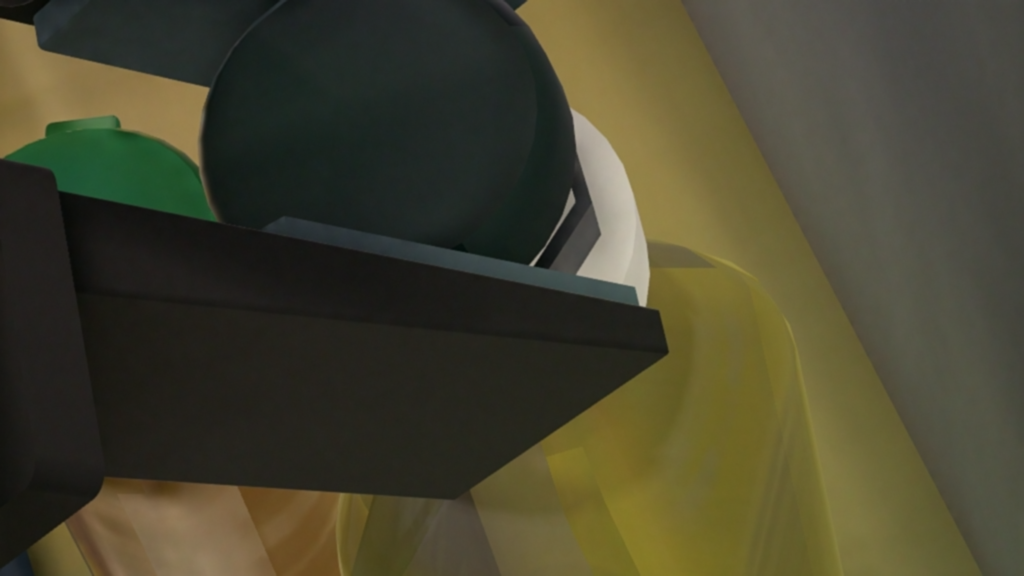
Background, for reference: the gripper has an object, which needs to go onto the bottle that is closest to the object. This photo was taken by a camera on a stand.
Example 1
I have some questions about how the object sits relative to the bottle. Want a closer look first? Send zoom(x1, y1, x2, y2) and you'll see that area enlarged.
zoom(130, 0, 690, 560)
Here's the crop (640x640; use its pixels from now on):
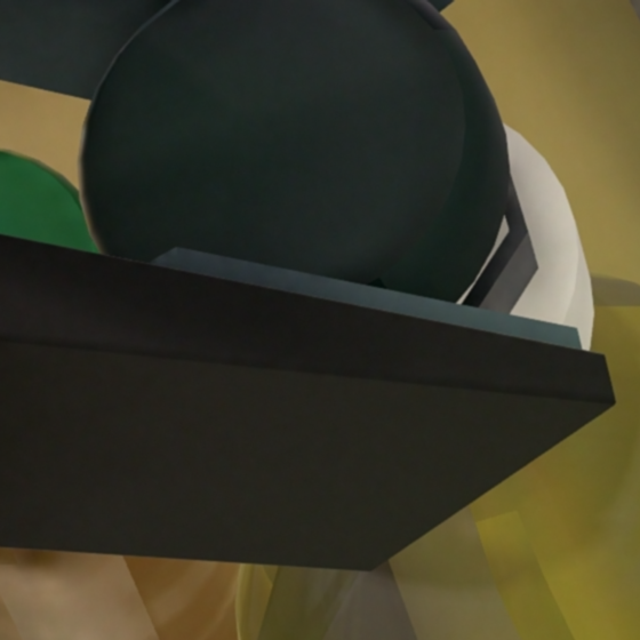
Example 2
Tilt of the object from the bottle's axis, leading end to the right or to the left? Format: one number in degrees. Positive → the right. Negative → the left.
+5
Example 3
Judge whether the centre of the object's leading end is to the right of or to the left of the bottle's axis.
left
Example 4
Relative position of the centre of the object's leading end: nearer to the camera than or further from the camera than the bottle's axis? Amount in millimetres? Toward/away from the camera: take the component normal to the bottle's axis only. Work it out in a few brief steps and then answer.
Leading end at (304, 188), bottle at (359, 224)
Gap along the axis ≈ 11.6 mm
Pushed straight on, it lands at (331, 265)
Its miss has a component of 30.1 px nearer to the camera
Scale that way ≈ 10.7 px/mm
Offset = 30.1 / 10.7 = 2.8 mm
Answer: 2.8 mm nearer
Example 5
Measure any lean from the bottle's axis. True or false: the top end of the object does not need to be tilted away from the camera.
False
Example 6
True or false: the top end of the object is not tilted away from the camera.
True
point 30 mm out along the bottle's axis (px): (287, 12)
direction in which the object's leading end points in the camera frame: [0.21, 0.40, 0.89]
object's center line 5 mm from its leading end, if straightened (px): (292, 153)
